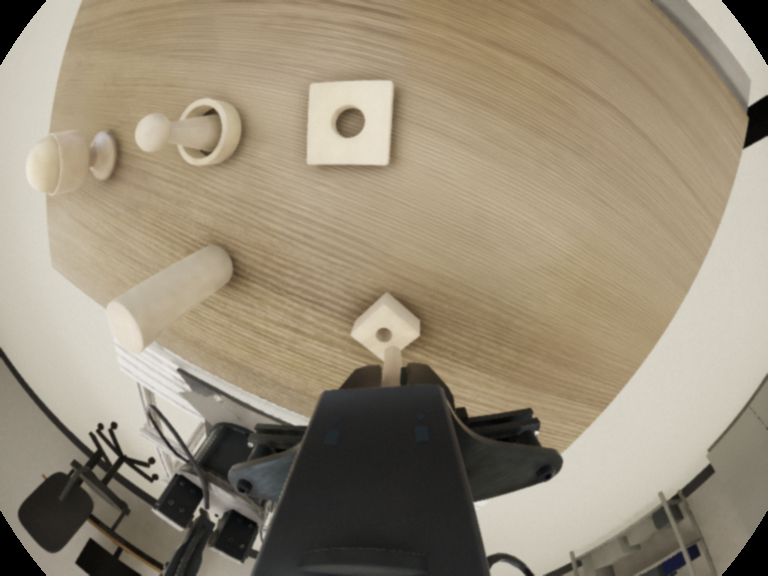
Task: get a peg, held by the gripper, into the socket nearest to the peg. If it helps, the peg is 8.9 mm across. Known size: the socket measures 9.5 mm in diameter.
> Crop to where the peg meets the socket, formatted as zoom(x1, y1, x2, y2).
zoom(340, 320, 440, 420)
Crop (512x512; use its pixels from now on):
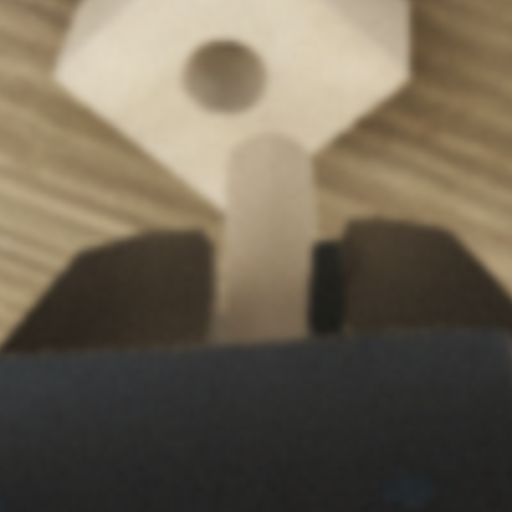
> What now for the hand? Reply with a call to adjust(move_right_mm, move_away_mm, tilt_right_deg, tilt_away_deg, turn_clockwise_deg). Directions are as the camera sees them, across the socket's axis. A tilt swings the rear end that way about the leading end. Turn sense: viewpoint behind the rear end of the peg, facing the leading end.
adjust(-6.2, 3.0, -5, 1, 0)
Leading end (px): [269, 164]
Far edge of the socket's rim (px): [219, 114]
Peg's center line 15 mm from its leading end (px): [271, 255]
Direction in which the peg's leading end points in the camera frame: [0.01, -0.40, 0.92]
